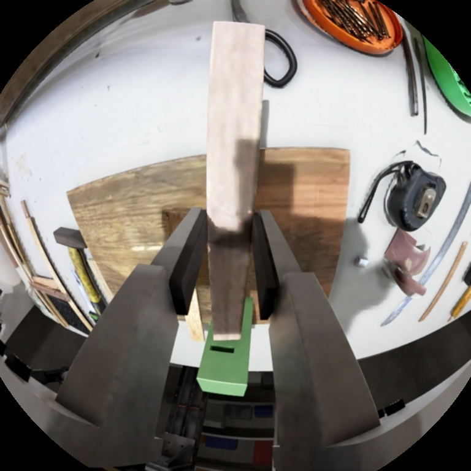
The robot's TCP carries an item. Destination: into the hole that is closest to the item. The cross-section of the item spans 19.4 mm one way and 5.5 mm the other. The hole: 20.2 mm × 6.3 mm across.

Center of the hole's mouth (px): [222, 348]
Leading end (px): [227, 337]
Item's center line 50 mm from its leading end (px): [228, 290]
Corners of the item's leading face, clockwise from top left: [213, 334], [239, 333], [240, 339], [213, 340]
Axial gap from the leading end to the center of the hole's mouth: 24.4 mm
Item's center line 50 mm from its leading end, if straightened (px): [226, 291]
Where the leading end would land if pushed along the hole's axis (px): [227, 350]

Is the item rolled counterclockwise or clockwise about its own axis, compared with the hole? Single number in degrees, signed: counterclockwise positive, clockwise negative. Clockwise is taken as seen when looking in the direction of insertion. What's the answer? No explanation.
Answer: +11

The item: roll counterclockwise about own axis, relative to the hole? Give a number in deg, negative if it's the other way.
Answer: +11

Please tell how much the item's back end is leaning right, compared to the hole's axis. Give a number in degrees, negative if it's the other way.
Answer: +1

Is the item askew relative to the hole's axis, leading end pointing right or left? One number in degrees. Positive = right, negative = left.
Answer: -1

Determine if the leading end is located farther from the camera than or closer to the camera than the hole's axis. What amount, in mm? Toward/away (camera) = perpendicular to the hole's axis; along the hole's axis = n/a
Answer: Closer, 2.2 mm
